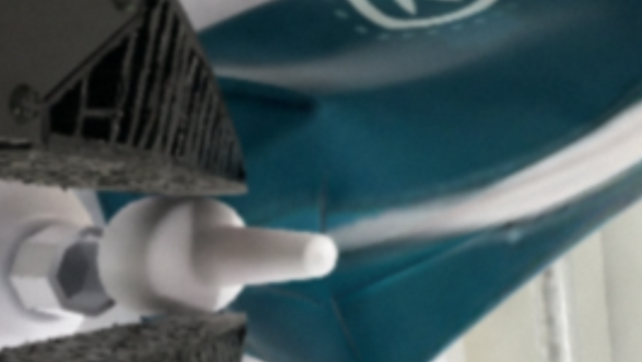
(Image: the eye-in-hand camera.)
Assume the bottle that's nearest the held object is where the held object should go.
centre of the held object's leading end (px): x=151, y=256
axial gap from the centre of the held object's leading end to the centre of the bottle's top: 5.3 mm
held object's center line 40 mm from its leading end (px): x=313, y=255

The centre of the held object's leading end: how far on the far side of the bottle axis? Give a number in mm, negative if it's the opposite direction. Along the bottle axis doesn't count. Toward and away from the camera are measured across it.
6.7

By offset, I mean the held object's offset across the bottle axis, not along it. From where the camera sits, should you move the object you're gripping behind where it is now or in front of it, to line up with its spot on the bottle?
In front
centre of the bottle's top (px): x=92, y=271

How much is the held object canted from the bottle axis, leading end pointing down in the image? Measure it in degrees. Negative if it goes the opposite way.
1
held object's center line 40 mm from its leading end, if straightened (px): x=313, y=260
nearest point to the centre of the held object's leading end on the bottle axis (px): x=110, y=272
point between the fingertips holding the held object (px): x=219, y=253
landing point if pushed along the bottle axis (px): x=132, y=256
